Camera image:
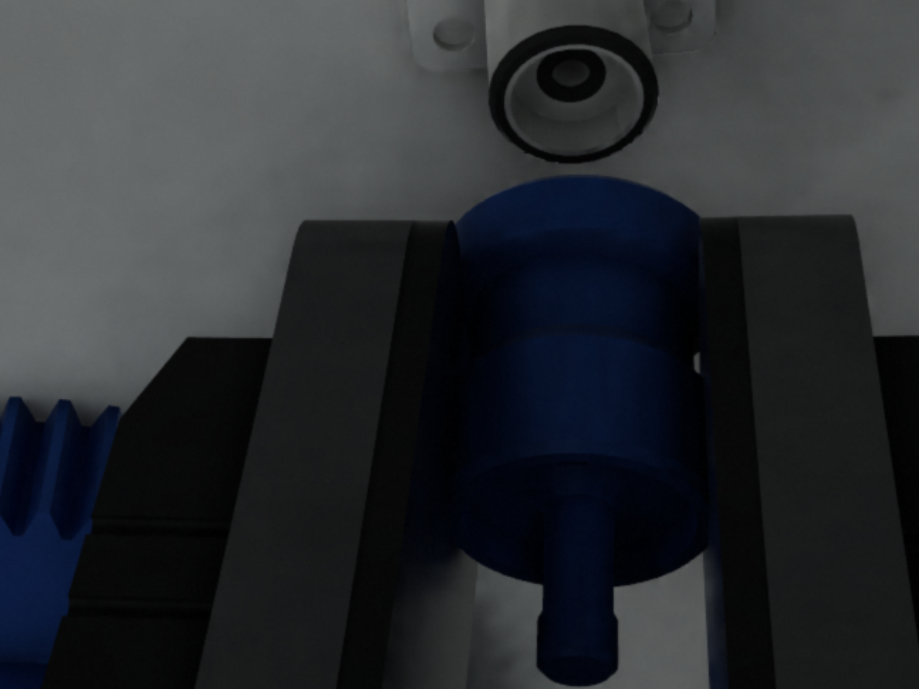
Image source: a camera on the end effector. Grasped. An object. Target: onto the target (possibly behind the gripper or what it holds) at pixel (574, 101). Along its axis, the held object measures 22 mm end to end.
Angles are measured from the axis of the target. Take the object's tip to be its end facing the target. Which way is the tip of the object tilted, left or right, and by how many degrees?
Right, 5.2 degrees
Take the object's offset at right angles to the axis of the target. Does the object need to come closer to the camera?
Yes.
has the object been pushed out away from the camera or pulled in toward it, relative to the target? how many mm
pushed out away from the camera, 5.7 mm
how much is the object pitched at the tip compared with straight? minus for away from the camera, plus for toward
+11.6°
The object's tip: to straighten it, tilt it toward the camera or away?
Away, by 11.6°.
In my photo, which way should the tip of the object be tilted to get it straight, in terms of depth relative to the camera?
Away from the camera
